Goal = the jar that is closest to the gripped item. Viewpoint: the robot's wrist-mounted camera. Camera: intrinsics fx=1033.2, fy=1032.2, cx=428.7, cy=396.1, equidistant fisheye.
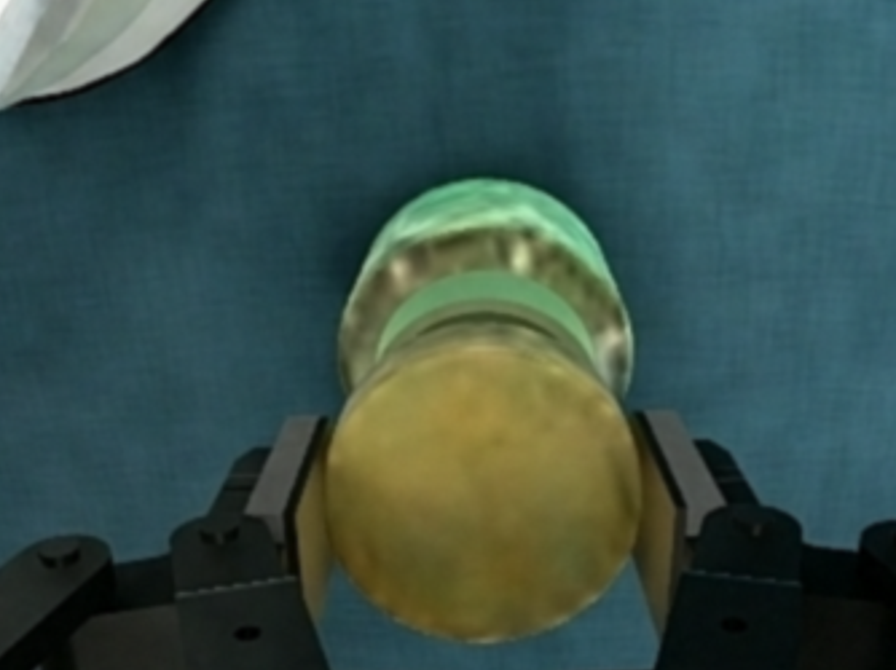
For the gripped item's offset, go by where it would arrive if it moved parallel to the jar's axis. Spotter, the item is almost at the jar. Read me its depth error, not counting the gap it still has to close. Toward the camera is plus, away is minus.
+3.5 mm
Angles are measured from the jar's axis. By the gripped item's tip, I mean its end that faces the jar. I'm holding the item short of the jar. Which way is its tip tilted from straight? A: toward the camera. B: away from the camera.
B
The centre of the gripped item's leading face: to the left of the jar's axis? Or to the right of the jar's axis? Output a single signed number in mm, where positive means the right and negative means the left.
-0.4
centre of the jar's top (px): [485, 405]
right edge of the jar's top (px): [601, 406]
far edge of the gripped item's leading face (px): [480, 598]
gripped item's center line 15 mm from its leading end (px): [482, 506]
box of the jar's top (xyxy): [369, 298, 601, 502]
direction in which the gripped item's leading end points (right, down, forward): [0.04, -0.31, 0.95]
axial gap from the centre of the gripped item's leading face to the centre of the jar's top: 26.5 mm
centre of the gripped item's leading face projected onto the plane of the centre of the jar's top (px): [482, 388]
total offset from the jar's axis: 3.5 mm
